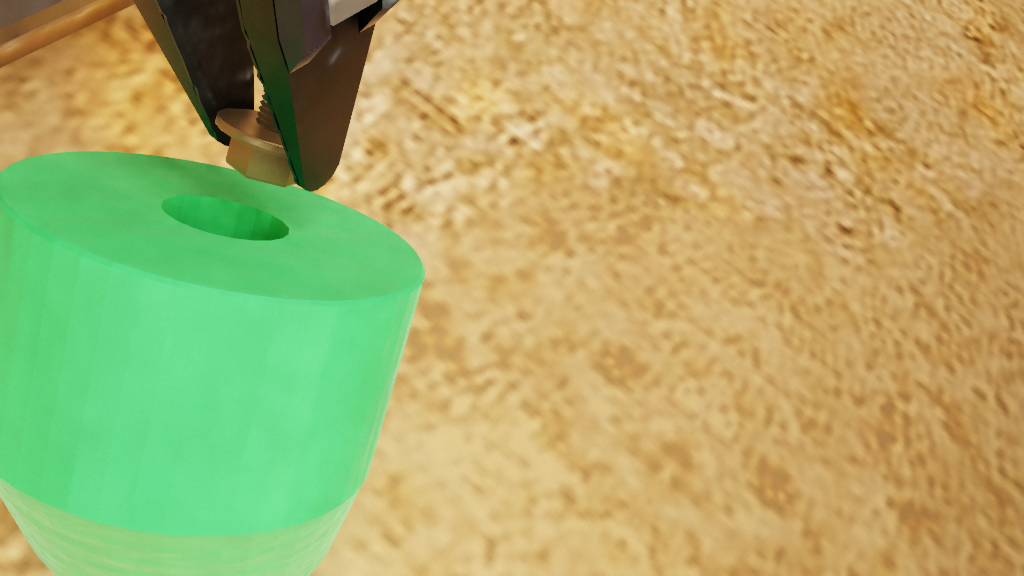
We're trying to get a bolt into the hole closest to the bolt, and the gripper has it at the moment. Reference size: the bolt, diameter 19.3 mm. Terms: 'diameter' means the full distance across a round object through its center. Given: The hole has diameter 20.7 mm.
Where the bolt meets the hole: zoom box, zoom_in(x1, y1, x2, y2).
zoom_in(160, 0, 460, 300)
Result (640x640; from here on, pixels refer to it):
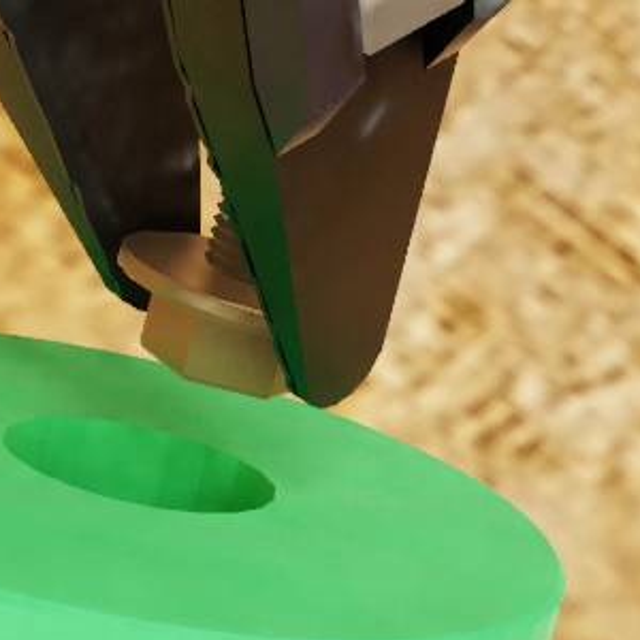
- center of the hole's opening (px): (142, 463)
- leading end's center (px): (223, 369)
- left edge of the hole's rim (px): (2, 432)
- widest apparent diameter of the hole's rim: 278 px
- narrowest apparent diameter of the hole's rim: 76 px
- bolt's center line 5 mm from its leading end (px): (239, 310)
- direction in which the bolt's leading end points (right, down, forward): [-0.33, 0.89, 0.32]
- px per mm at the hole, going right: 13.4
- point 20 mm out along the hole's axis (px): (196, 214)
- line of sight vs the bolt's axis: 73 degrees
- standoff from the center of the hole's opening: 7.8 mm
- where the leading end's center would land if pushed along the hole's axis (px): (202, 462)
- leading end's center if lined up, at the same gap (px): (162, 368)

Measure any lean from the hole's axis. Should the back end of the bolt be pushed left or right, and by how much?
Left, 2°

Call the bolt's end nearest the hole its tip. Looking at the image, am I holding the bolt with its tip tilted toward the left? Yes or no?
Yes

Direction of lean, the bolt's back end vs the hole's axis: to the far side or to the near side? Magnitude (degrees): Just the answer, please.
3 degrees to the near side

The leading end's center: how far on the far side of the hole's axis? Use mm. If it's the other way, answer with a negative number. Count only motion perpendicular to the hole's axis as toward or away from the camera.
4.2

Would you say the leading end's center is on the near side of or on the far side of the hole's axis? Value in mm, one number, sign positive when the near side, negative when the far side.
-4.2
